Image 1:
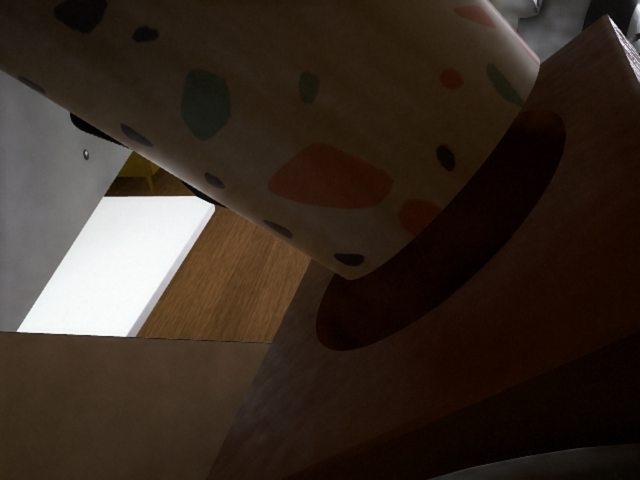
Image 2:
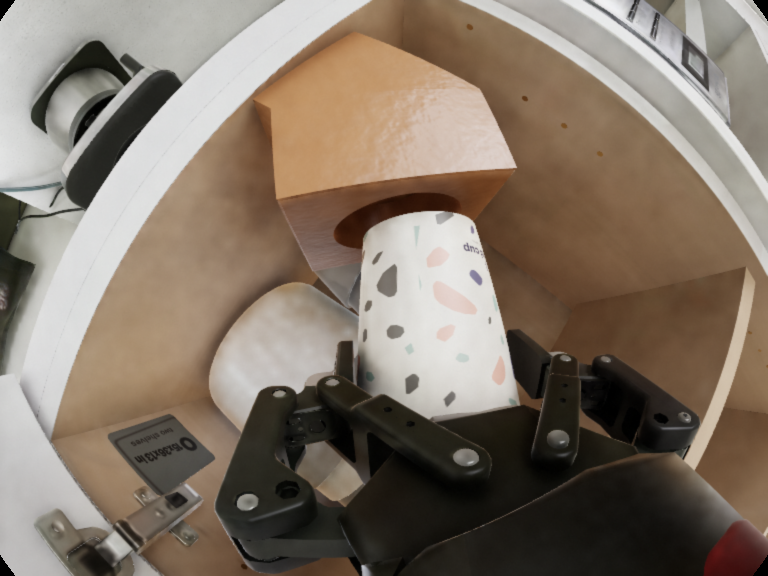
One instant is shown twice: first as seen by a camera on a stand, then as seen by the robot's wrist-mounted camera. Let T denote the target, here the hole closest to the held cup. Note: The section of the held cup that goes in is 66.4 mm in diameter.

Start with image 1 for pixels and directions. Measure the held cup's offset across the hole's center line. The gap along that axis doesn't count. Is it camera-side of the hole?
Yes.
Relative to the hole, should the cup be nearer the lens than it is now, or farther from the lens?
Farther
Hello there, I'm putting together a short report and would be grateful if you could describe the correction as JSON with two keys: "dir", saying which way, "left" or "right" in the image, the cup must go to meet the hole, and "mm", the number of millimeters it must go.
{"dir": "left", "mm": 9.3}
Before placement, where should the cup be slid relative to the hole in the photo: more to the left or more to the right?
It should be slid more to the left.
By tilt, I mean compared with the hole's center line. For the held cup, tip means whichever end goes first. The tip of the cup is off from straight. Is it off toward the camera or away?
toward
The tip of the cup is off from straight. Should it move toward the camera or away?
away
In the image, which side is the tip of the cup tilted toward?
Right
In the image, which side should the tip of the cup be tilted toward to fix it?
Left
